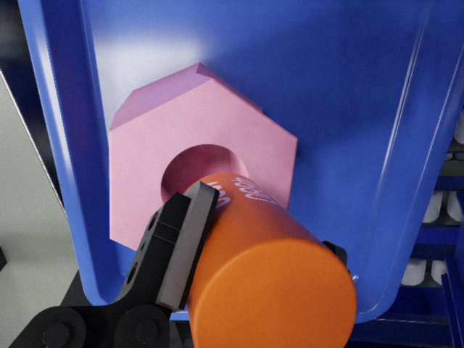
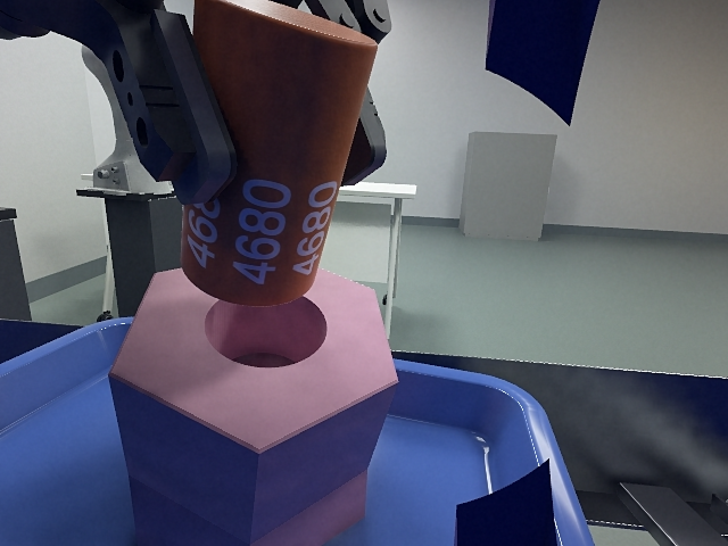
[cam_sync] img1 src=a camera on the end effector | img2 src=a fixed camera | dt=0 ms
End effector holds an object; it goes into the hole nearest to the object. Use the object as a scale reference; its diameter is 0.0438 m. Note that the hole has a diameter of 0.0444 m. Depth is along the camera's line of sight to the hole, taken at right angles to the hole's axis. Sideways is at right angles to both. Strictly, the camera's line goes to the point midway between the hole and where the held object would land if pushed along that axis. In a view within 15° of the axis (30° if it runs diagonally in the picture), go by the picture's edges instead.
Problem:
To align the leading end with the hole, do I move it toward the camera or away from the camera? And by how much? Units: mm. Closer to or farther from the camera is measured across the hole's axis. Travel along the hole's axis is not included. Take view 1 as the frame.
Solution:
toward, 7.3 mm
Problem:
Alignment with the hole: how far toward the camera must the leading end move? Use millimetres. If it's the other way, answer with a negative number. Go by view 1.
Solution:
7.3
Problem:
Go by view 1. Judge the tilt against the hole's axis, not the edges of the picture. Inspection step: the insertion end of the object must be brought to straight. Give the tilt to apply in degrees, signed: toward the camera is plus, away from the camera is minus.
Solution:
5°
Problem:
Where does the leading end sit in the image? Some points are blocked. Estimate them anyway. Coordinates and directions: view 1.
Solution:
[222, 220]
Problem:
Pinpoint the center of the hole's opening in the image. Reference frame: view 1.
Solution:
[206, 187]
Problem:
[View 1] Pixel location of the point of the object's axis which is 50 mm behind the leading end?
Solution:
[253, 274]
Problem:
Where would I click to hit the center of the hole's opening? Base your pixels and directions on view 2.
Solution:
[268, 322]
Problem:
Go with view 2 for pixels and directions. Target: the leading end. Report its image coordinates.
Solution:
[251, 265]
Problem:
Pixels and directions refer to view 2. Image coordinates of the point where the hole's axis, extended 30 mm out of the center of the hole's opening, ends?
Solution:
[274, 255]
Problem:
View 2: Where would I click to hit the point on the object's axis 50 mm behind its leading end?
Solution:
[275, 117]
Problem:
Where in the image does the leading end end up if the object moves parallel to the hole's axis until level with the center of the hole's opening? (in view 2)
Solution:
[247, 321]
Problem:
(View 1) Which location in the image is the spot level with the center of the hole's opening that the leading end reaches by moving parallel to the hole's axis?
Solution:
[212, 200]
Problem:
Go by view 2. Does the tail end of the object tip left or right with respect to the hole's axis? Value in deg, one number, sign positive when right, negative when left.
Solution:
5
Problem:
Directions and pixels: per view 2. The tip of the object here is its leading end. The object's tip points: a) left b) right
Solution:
a
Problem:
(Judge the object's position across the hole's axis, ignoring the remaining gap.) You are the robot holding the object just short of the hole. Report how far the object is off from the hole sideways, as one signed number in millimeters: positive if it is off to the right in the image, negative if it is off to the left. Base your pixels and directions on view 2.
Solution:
-7.3 mm
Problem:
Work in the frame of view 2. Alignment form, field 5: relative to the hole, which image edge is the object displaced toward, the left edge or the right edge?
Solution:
Left edge
